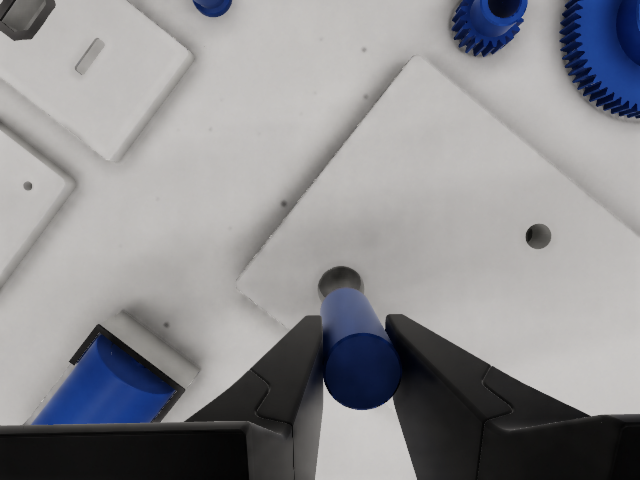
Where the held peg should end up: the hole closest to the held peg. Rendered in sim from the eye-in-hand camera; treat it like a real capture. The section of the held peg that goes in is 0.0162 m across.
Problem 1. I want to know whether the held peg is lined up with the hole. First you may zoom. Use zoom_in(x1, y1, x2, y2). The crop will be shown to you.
zoom_in(270, 240, 440, 410)
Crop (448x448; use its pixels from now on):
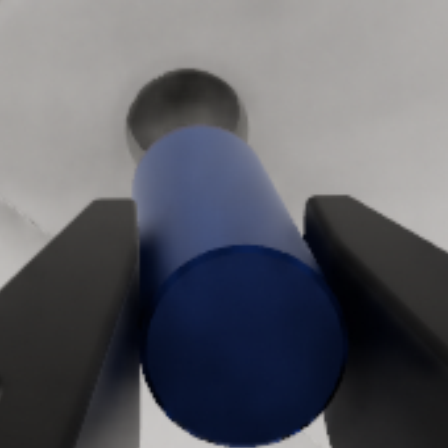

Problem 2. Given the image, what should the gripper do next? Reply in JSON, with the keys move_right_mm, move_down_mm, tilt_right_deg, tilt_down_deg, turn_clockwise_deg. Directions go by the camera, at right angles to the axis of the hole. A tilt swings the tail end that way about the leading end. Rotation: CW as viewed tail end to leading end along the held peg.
{"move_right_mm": -0.6, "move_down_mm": -3.0, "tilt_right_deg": -1, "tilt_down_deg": 1, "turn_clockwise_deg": 0}
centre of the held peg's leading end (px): (199, 190)
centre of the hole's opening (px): (187, 129)
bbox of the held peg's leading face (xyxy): [131, 123, 267, 256]
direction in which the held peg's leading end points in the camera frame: [-0.01, -0.08, 1.00]
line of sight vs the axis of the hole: 11 degrees

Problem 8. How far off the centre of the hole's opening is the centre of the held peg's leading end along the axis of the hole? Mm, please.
Hard to tell when looking along the axis: probably 15 to 33 mm. A side view would settle it.
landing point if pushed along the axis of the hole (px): (191, 151)
